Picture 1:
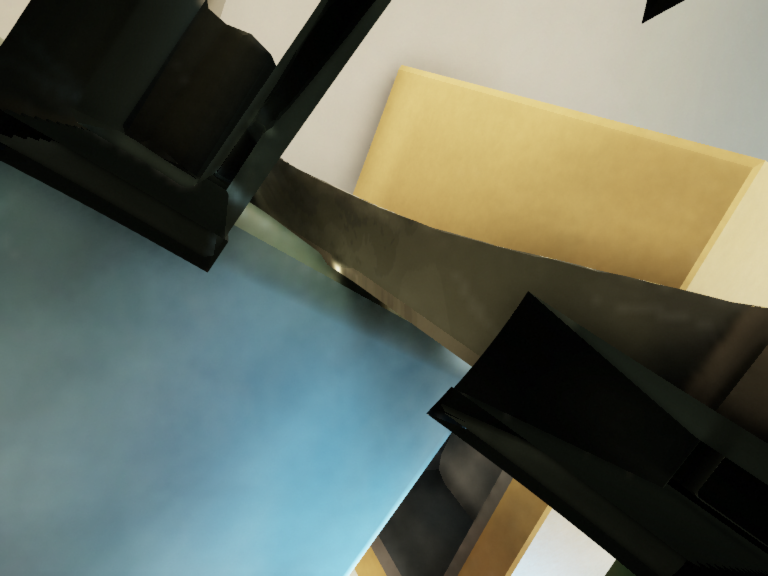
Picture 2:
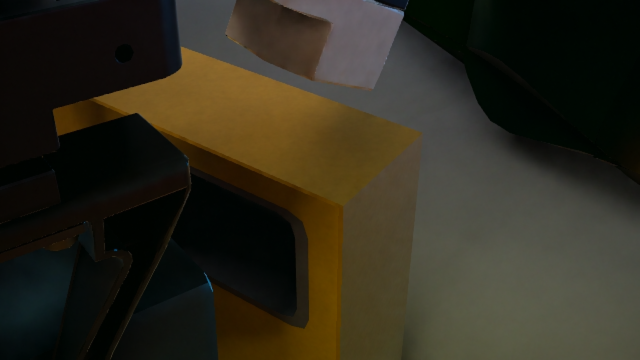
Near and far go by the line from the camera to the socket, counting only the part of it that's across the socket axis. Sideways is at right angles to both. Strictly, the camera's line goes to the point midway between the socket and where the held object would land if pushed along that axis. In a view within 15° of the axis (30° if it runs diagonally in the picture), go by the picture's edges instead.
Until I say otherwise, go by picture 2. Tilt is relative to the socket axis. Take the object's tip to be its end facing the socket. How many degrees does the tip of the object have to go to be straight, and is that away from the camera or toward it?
9°, away from the camera
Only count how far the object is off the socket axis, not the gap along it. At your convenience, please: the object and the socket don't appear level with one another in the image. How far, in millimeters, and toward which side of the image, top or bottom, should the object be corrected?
Toward the top, 1.1 mm
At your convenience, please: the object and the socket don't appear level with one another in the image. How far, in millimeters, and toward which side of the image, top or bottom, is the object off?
Toward the bottom, 1.1 mm
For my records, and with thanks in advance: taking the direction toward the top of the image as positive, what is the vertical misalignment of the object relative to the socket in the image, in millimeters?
-1.1 mm
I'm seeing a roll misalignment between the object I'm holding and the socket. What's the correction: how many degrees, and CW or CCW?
3° CW
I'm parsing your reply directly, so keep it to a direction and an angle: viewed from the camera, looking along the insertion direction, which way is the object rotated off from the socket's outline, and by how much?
counterclockwise 3°
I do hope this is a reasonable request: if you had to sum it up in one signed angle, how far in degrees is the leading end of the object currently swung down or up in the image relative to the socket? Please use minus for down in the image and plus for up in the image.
-16°
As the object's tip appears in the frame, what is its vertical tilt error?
Tip tilted down
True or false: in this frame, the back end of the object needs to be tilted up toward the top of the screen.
False
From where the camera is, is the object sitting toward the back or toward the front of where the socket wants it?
front
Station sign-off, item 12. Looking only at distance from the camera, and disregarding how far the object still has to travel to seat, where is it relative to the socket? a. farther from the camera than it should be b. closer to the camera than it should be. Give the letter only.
b
